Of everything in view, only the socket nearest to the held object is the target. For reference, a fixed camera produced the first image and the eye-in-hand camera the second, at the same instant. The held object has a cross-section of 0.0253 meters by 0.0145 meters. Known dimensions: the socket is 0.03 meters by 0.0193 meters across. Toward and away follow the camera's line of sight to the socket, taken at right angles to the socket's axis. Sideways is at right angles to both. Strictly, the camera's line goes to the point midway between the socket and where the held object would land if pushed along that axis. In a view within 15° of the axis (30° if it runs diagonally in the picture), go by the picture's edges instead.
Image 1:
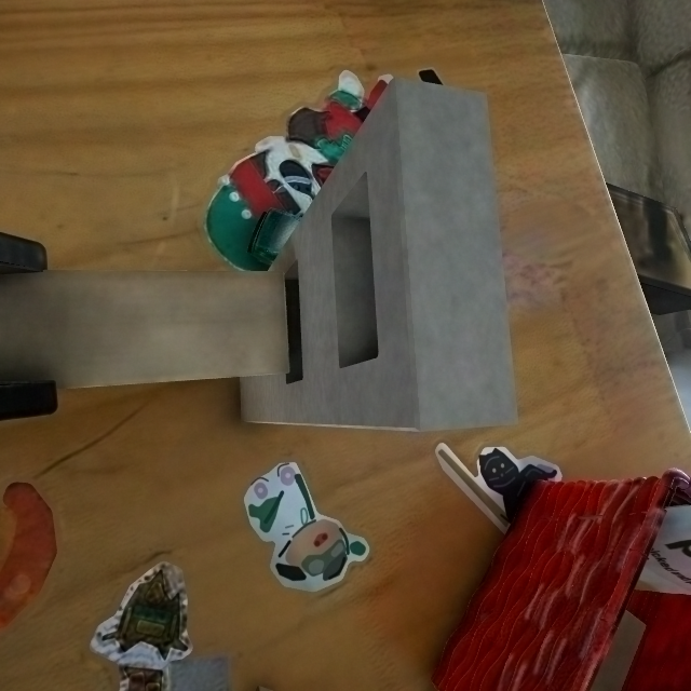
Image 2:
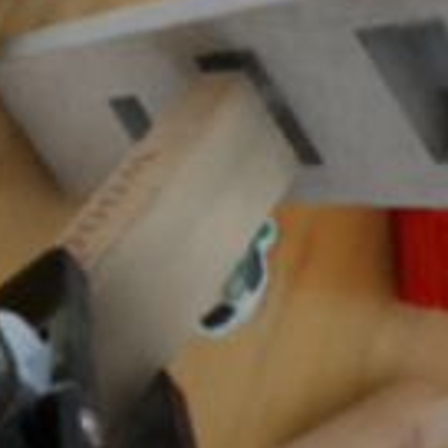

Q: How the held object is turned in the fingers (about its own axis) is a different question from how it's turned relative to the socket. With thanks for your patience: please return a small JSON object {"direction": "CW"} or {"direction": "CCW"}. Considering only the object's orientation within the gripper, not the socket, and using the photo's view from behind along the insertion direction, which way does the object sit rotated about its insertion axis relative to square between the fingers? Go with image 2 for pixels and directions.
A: {"direction": "CW"}

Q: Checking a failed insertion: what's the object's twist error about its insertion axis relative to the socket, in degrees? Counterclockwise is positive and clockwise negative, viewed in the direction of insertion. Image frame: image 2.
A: -5°

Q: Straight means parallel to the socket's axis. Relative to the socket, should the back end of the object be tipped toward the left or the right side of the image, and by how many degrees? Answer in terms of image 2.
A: Toward the left side, 3 degrees

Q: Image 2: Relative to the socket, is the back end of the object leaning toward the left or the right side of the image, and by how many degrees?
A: Toward the right side, 3 degrees

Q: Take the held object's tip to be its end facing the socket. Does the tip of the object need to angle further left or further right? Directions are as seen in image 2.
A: Further right
